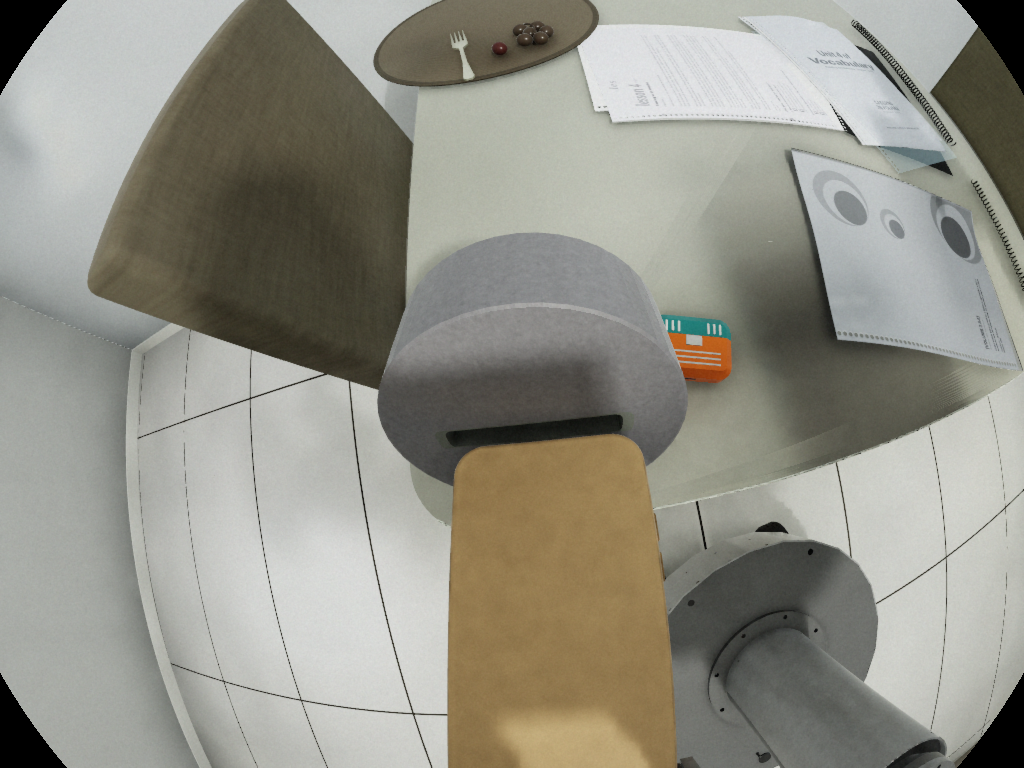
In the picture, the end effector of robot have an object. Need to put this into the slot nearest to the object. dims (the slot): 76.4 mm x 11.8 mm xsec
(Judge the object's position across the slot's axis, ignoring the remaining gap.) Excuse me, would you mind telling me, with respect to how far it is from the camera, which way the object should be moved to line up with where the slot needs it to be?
Farther from the camera
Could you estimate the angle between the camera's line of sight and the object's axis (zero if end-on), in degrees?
62°
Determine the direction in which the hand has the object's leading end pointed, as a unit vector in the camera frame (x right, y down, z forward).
[-0.02, -0.81, 0.59]
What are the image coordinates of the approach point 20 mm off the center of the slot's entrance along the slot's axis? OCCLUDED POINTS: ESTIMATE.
(533, 472)
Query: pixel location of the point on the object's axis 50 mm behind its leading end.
(554, 566)
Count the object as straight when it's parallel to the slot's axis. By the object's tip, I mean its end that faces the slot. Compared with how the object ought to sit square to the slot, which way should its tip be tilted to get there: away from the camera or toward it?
Away from the camera
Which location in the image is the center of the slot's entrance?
(533, 431)
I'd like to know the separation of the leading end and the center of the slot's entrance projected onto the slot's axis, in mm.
8.2 mm
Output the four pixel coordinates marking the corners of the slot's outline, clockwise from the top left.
(443, 432), (623, 413), (622, 430), (451, 447)
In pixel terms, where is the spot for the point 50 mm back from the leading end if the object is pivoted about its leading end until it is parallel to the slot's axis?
(550, 562)
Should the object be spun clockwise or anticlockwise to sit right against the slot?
anticlockwise
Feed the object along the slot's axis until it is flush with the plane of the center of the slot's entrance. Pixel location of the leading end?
(546, 427)
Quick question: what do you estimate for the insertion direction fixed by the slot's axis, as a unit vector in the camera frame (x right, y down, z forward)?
[0.02, -0.74, 0.68]
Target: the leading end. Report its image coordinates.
(547, 443)
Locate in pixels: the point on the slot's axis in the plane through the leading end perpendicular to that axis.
(533, 447)
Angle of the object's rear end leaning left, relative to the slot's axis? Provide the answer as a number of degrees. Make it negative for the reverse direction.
-1
